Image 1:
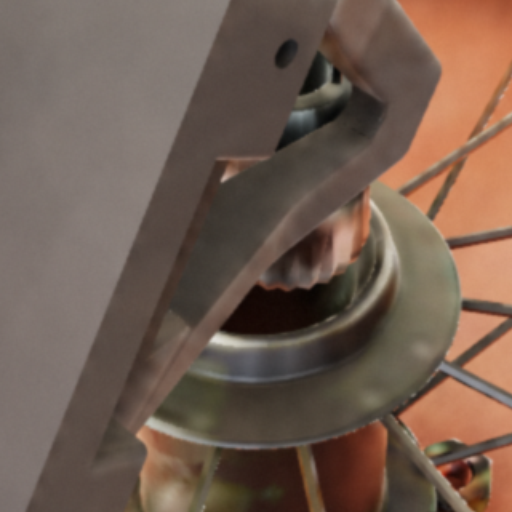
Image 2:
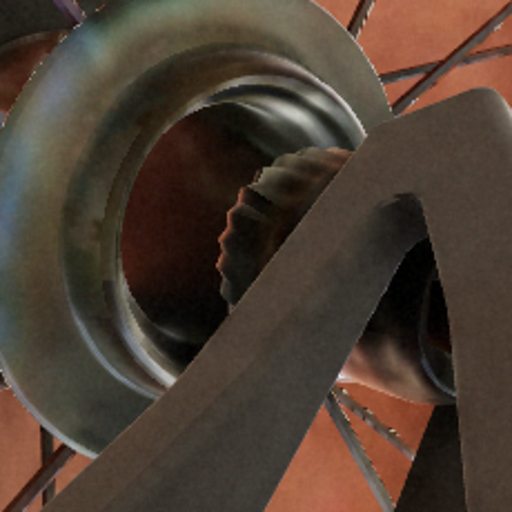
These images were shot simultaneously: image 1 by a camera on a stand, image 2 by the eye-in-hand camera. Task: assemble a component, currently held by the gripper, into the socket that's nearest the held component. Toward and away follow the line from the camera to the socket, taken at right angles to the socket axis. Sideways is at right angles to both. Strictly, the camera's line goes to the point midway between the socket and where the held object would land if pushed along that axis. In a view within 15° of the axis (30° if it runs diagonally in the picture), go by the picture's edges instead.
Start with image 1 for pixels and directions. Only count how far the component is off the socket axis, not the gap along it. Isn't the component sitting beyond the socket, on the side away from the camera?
No

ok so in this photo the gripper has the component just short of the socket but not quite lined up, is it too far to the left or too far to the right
too far to the right

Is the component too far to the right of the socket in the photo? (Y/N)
Y
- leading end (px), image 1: (285, 238)
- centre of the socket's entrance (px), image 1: (259, 244)
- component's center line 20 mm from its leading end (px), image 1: (285, 131)
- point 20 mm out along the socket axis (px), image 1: (258, 139)
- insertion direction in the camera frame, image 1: [-0.04, 0.73, 0.68]
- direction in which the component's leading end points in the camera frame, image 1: [-0.04, 0.74, 0.67]
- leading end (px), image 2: (296, 248)
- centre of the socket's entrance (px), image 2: (256, 231)
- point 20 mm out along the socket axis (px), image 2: (364, 268)
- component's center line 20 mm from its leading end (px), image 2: (410, 283)
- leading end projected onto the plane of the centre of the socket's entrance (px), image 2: (282, 243)
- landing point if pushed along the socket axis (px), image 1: (285, 252)

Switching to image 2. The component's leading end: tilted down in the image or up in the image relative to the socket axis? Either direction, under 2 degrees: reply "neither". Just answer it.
neither
